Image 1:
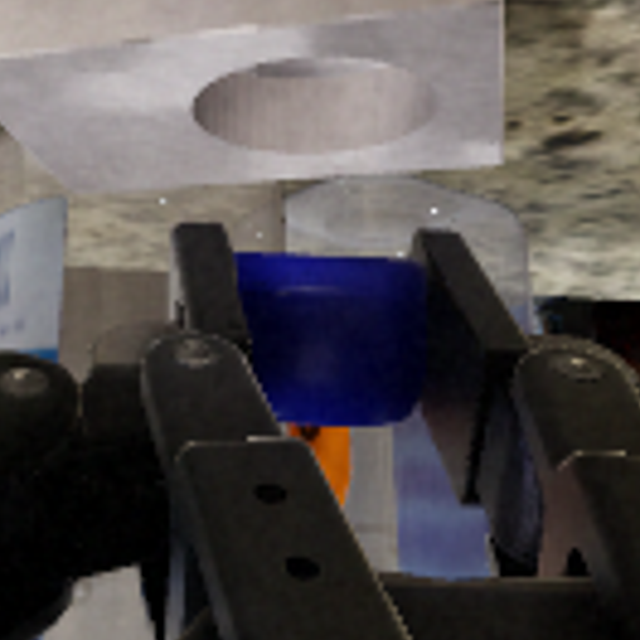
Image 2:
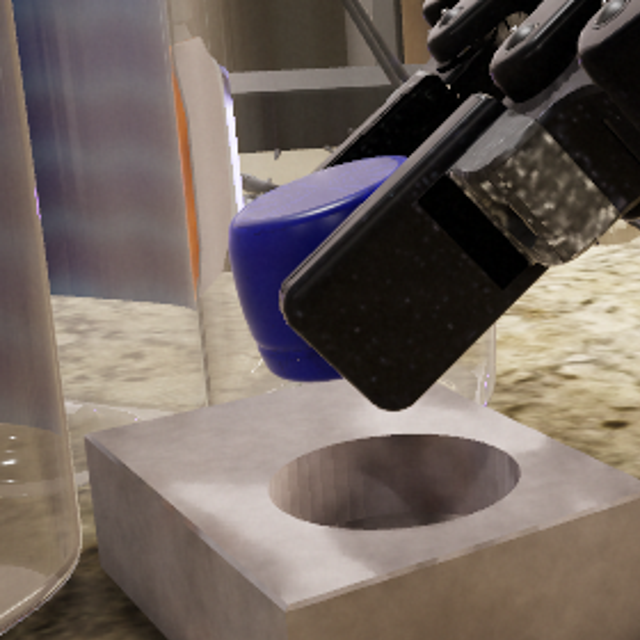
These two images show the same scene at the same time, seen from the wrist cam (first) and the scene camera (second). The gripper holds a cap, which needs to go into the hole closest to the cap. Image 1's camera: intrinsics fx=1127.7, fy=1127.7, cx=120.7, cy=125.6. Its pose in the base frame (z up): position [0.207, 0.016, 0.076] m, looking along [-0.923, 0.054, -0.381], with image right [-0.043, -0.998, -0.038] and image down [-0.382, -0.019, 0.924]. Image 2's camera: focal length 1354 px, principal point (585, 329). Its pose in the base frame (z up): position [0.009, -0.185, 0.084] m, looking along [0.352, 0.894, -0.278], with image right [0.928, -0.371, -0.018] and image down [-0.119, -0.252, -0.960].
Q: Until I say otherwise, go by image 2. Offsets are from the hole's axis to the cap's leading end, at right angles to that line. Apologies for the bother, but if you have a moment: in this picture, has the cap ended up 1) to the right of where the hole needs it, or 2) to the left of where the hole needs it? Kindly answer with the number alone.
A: 2
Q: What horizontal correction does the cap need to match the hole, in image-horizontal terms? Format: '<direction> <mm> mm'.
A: right 2 mm
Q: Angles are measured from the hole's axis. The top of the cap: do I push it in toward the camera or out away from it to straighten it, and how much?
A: Out away from the camera, 3 degrees
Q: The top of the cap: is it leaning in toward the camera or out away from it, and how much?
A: In toward the camera, 3 degrees
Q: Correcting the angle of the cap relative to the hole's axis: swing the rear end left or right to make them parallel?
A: right
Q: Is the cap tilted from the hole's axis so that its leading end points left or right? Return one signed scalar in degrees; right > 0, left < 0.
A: 16
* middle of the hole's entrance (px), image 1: (312, 110)
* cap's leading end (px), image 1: (317, 254)
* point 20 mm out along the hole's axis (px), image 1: (316, 238)
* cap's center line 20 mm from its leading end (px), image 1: (314, 396)
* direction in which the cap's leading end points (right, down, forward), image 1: [0.04, -0.99, 0.10]
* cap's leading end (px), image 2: (374, 336)
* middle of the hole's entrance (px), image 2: (395, 477)
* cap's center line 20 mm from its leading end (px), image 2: (324, 205)
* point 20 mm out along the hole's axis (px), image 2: (387, 346)
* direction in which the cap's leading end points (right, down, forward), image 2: [0.28, 0.89, 0.35]
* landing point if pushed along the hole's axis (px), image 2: (383, 480)
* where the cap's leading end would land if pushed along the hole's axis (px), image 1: (313, 115)
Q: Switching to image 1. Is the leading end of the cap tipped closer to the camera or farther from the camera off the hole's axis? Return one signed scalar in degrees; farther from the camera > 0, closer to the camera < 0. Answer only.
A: -16
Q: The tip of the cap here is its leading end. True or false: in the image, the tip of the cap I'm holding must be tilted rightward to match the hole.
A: False
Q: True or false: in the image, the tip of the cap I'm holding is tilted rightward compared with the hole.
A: True
